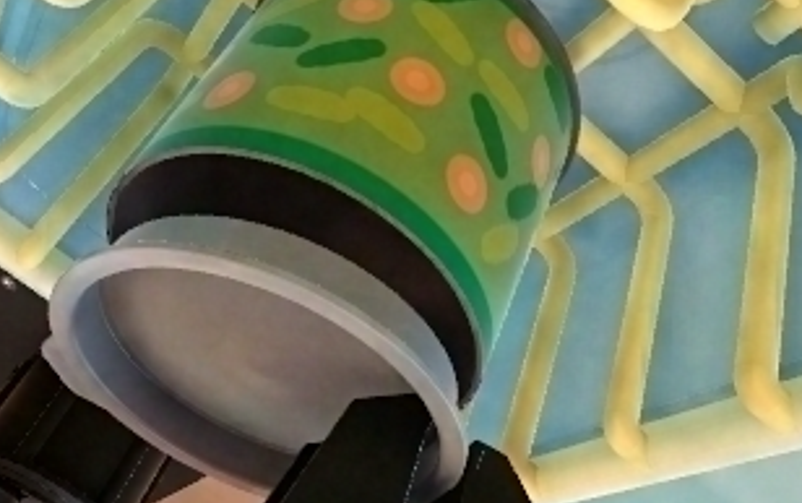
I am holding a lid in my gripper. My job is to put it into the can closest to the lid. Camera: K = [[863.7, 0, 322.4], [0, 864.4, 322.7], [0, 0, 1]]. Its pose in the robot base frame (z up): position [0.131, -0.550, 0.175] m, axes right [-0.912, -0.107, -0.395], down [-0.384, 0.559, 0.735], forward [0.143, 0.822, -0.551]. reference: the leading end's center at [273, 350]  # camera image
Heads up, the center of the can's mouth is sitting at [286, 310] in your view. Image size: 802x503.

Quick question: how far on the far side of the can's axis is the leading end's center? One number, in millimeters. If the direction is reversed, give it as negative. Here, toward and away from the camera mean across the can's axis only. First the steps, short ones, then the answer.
Leading end at [273, 350], can at [286, 310]
Gap along the axis ≈ 5.3 mm
Pushed straight in, it lands at [288, 326]
Its miss has a component of 13.0 px further from the camera
Scale that way ≈ 3.41 px/mm
Offset = 13.0 / 3.41 = 3.8 mm
Answer: 3.8
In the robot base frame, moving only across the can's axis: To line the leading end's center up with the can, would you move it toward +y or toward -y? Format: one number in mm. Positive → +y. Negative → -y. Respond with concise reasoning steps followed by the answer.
Move to the right ≈ -1.5 mm, along [-0.98, 0.22, 0.00]
Move further from the camera ≈ -3.8 mm, along [0.22, 0.98, 0.00]
y: -1.5 × 0.22 + -3.8 × 0.98 = -4.1 mm
Answer: -4.1
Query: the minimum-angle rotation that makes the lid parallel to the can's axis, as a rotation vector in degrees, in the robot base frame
[0, 4, 0]
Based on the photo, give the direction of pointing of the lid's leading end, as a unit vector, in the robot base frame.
[0.07, 0.00, -1.00]
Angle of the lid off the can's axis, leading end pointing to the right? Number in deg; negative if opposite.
-4
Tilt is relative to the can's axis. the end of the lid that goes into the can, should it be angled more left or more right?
right
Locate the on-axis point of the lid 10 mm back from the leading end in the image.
[249, 402]
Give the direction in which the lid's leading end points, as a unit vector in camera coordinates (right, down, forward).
[0.33, -0.76, 0.56]
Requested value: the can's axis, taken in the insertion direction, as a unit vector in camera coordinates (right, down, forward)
[0.40, -0.73, 0.55]
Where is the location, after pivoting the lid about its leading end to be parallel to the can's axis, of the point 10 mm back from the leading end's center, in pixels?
[245, 401]
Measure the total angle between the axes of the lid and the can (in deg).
4°
